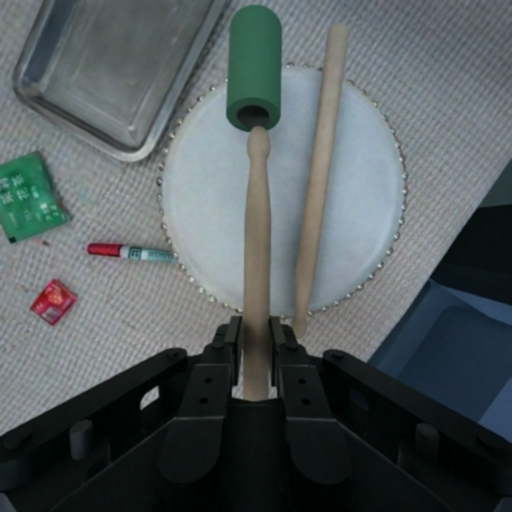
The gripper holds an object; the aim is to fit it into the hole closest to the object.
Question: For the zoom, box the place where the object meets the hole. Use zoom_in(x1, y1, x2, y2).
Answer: zoom_in(190, 70, 360, 240)
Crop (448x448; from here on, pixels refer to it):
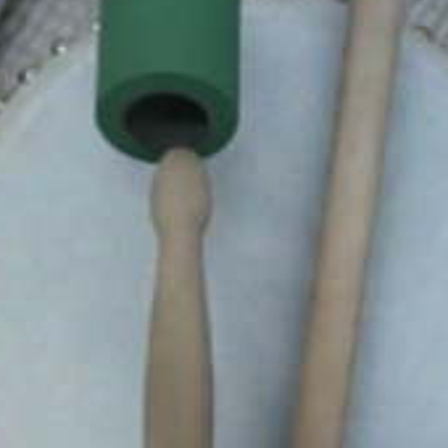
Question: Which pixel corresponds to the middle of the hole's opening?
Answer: [166, 123]
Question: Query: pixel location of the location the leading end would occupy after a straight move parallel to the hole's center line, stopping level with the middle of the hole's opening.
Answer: [182, 124]
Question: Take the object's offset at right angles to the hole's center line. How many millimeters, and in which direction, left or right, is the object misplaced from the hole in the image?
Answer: 3 mm, right
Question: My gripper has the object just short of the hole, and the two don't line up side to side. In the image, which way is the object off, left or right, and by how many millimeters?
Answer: Right, 3 mm
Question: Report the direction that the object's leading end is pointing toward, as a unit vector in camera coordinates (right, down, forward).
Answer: [0.01, -1.00, -0.06]
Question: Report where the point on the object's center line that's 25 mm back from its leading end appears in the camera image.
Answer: [180, 271]
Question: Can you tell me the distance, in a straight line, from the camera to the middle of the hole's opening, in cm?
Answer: 16.1 cm
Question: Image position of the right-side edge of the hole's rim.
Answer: [209, 125]
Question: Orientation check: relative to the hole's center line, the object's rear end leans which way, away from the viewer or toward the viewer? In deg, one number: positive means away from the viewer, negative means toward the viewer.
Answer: +10
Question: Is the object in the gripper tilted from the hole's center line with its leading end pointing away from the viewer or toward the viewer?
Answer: toward
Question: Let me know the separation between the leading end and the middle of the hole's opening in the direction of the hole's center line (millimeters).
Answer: 6 mm
